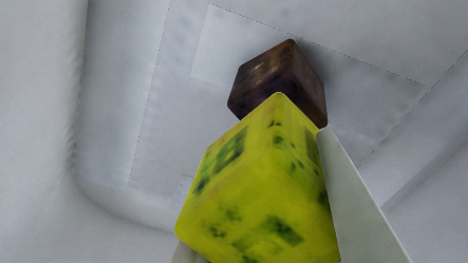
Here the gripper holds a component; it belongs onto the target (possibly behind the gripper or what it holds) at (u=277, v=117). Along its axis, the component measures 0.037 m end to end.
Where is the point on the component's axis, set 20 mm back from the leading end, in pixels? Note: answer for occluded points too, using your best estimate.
(273, 192)
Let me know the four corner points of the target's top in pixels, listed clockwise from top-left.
(225, 106), (289, 73), (328, 127), (267, 153)
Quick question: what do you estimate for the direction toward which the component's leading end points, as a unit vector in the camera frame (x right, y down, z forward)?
[0.02, -0.37, 0.93]
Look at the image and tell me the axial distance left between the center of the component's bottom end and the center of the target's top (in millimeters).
32.3
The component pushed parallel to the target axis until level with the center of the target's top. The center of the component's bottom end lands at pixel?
(280, 96)
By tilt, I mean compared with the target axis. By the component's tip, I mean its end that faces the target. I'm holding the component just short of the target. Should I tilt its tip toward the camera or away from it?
Toward the camera.
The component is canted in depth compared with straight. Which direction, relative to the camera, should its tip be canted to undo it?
Toward the camera
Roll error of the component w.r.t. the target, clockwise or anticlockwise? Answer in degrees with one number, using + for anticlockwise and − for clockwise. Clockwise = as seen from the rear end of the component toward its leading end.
+9.6
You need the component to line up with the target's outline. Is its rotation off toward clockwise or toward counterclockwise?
It's off toward counterclockwise.
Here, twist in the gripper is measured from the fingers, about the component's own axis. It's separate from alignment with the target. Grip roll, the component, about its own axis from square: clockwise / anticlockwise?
anticlockwise
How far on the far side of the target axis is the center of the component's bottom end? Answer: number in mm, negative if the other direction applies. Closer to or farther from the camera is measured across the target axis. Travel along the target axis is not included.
-12.0
